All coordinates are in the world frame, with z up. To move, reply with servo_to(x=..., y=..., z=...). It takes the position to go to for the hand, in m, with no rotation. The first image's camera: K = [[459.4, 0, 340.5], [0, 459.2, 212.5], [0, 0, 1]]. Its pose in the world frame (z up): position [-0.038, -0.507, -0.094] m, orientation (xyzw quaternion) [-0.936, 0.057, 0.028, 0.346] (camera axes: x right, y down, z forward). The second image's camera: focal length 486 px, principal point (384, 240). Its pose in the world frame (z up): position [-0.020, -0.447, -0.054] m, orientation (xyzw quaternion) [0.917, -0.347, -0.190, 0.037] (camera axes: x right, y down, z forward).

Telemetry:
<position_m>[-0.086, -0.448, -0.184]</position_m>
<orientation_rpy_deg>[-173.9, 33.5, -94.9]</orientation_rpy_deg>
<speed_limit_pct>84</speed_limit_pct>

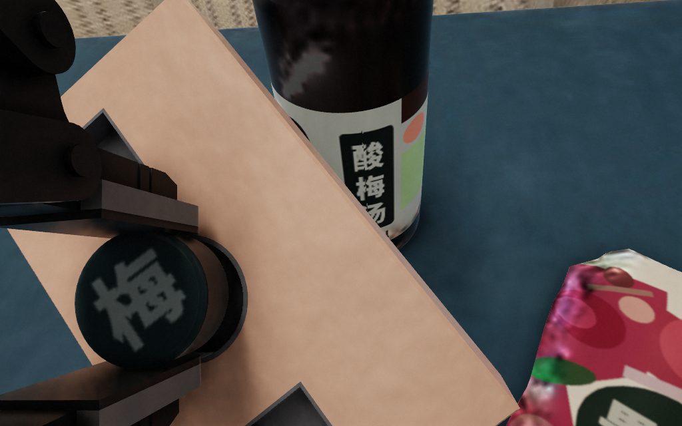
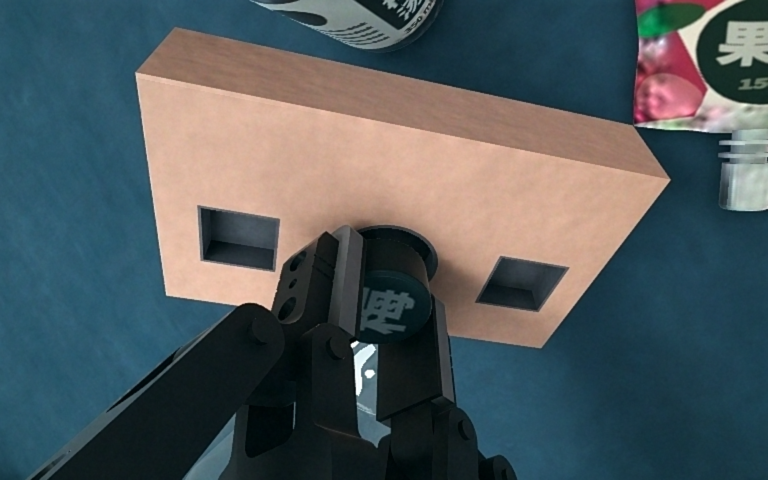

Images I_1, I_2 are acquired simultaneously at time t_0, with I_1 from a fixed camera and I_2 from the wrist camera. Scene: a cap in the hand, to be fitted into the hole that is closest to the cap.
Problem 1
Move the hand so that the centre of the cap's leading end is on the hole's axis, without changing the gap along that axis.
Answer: servo_to(x=-0.085, y=-0.450, z=-0.185)
